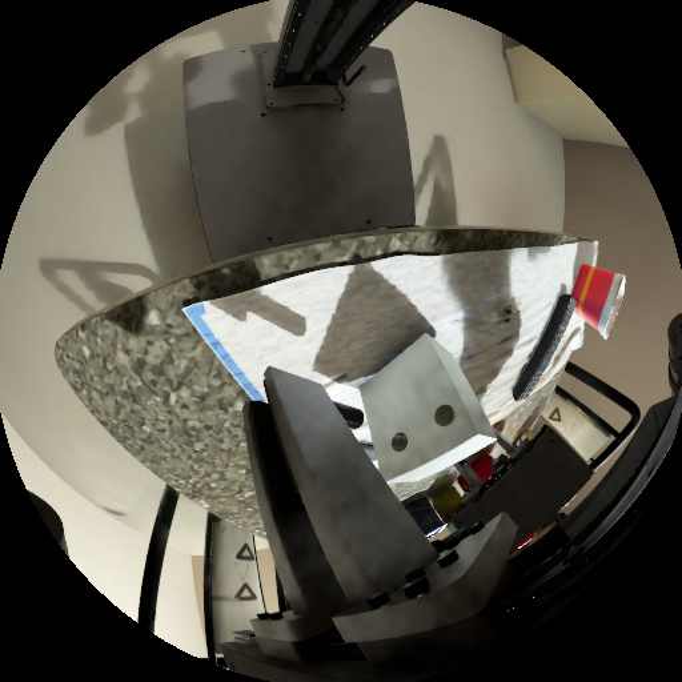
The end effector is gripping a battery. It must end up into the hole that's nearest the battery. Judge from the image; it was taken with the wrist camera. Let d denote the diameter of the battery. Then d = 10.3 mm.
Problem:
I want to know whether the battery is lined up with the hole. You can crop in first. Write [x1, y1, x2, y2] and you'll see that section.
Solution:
[300, 330, 440, 470]
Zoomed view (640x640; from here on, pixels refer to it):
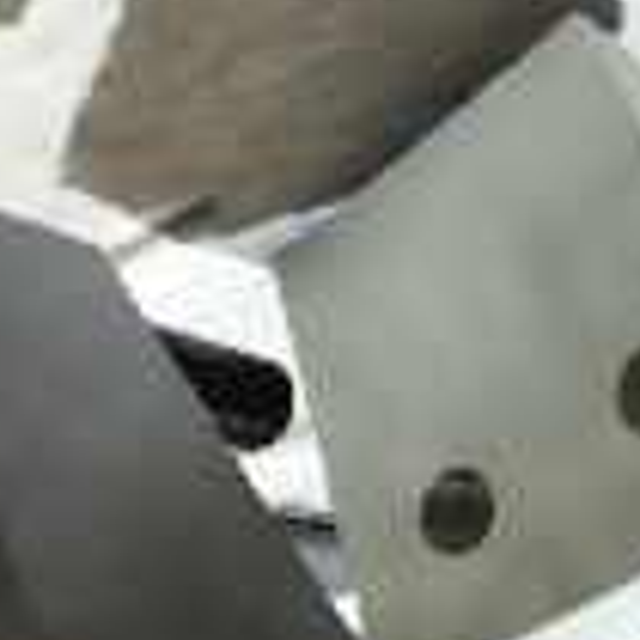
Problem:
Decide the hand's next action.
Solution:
Shift the battery 7.4 mm down in the image and 4.4 mm towards the camera. Then push it straight in.
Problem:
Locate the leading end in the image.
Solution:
[265, 407]
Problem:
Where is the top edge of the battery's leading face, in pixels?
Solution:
[276, 361]
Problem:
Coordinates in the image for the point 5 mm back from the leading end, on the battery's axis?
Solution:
[231, 397]
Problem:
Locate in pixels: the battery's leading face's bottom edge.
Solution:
[253, 453]
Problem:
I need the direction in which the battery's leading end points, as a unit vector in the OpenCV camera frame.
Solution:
[0.75, 0.40, 0.53]
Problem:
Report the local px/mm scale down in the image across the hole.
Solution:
8.0
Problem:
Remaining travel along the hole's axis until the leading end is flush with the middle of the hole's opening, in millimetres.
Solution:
31.3 mm
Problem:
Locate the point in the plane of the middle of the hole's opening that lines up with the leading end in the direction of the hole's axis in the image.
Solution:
[441, 449]
